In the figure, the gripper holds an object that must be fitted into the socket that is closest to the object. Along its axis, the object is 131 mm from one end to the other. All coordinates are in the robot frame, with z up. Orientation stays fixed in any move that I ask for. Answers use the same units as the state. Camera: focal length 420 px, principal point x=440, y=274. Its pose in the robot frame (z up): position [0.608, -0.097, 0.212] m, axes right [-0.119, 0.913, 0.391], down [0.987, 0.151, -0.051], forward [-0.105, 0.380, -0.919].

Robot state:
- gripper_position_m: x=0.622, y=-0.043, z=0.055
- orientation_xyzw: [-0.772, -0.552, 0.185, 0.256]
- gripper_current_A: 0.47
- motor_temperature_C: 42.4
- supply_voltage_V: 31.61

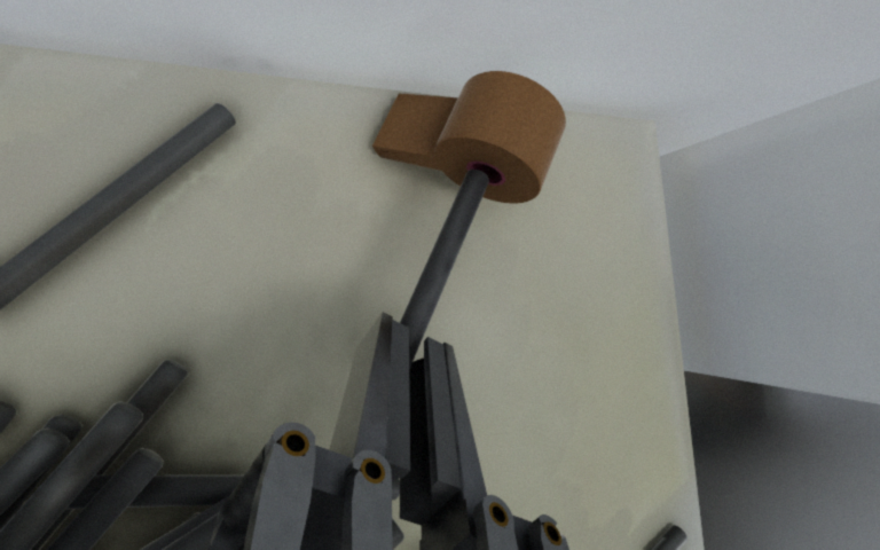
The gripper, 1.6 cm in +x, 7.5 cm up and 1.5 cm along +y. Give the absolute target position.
x=0.638, y=-0.028, z=0.130
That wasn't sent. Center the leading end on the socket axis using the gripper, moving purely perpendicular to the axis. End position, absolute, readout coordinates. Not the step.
x=0.623, y=-0.041, z=0.056
